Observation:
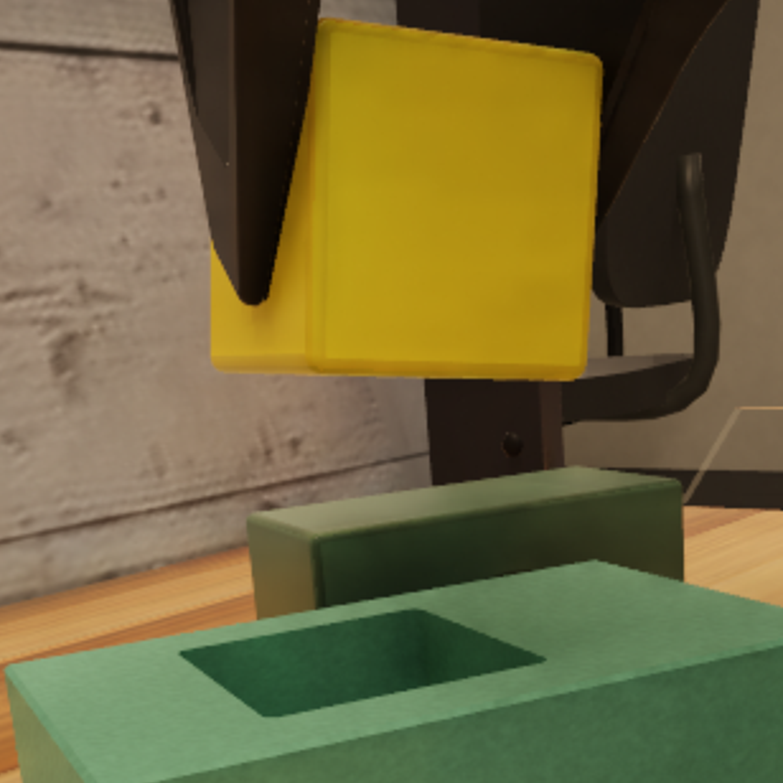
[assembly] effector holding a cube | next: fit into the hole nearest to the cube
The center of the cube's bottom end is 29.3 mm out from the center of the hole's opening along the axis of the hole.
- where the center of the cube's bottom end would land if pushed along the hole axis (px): (411, 657)
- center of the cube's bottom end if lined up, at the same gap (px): (326, 380)
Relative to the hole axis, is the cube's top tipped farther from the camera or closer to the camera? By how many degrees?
farther, 3 degrees
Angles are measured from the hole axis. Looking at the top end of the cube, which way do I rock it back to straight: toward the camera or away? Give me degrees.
Toward the camera, 3°
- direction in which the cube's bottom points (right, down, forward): [-0.02, 0.98, 0.21]
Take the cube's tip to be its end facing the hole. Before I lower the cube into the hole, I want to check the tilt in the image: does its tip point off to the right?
No
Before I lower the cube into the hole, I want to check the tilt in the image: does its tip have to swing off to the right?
Yes
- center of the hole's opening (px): (352, 656)
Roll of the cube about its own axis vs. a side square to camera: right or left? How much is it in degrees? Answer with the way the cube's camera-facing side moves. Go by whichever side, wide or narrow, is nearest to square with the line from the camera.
right, 25 degrees
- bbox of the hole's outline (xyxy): [175, 607, 552, 719]
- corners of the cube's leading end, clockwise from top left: (207, 372), (310, 374), (591, 381), (446, 378)
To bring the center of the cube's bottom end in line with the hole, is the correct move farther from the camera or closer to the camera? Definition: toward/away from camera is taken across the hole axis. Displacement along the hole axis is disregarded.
farther
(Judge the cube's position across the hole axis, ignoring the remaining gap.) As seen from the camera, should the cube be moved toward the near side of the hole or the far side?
far
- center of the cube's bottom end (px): (388, 376)
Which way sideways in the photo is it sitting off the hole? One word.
right
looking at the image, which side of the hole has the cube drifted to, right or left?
right
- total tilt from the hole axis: 7 degrees
